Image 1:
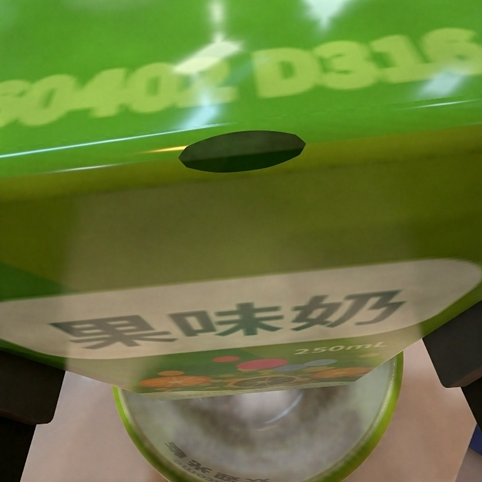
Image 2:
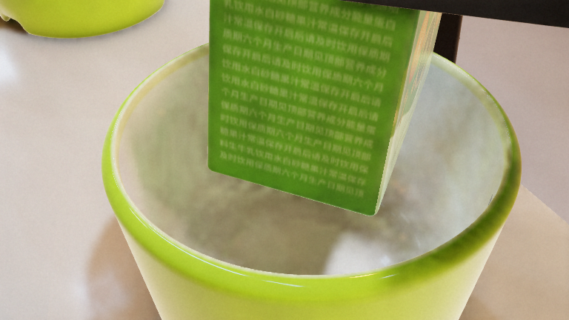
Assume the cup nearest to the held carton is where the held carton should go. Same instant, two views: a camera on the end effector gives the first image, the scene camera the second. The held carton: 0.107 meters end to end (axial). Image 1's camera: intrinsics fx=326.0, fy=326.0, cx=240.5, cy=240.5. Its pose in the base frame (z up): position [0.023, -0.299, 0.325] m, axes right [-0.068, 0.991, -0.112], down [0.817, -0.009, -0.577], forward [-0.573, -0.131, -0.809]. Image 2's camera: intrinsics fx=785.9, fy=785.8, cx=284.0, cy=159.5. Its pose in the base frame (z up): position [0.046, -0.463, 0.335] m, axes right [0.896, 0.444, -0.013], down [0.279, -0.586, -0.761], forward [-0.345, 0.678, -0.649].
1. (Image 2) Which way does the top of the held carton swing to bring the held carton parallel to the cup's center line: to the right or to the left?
Left
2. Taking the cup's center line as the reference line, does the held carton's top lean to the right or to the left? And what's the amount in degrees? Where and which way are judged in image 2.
5 deg right
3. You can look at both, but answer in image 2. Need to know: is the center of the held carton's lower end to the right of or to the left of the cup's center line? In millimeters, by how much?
4.4 mm right
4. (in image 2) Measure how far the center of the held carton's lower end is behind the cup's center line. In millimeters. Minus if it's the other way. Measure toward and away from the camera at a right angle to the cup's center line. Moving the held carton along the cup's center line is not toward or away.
-1.1
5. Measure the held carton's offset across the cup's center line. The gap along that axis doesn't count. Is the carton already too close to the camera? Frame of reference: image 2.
Yes
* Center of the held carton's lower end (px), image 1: (249, 330)
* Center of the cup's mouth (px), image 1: (249, 322)
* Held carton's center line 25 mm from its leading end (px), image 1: (245, 307)
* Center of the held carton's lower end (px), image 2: (327, 118)
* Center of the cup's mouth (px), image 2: (310, 127)
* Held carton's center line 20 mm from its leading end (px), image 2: (335, 54)
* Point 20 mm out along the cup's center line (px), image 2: (310, 65)
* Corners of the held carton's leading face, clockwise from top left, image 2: (290, 40), (428, 74), (374, 221), (204, 172)
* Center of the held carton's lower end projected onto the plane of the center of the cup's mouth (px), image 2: (326, 130)
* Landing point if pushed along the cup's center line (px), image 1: (250, 334)
